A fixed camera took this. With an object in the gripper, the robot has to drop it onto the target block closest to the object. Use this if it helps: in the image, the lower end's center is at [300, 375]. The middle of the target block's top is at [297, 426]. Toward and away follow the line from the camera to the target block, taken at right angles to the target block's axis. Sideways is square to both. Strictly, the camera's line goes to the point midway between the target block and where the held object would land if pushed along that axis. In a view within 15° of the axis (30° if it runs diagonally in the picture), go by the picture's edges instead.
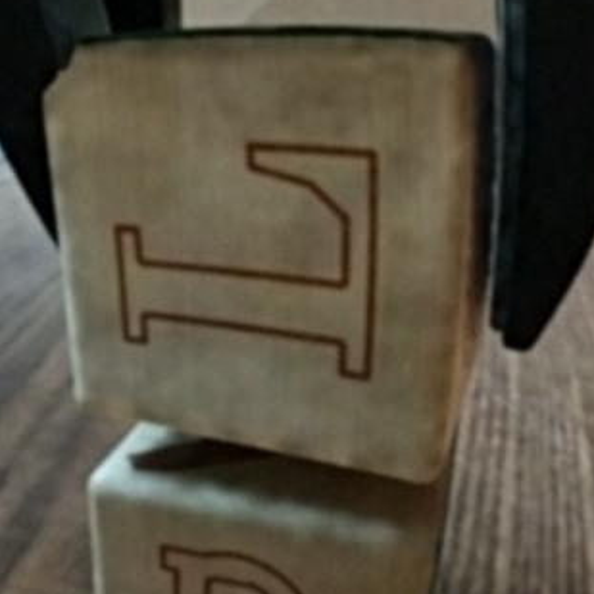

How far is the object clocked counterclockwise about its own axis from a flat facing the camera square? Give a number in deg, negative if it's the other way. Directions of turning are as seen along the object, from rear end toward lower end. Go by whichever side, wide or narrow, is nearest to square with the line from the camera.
-17

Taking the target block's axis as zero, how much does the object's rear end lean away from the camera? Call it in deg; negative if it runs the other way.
-1

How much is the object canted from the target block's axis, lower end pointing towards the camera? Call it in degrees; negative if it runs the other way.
-1

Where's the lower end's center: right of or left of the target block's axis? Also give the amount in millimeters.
0 mm

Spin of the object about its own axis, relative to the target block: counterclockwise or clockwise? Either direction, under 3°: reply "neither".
Clockwise

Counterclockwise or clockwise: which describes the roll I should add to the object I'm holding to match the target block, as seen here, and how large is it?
Counterclockwise, 5°.

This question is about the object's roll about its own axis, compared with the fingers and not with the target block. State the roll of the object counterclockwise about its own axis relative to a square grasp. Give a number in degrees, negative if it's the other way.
-6
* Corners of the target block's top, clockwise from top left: [196, 351], [464, 388], [445, 542], [81, 475]
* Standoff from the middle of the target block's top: 5 mm
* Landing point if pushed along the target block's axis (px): [298, 428]
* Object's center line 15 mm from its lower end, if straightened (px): [302, 207]
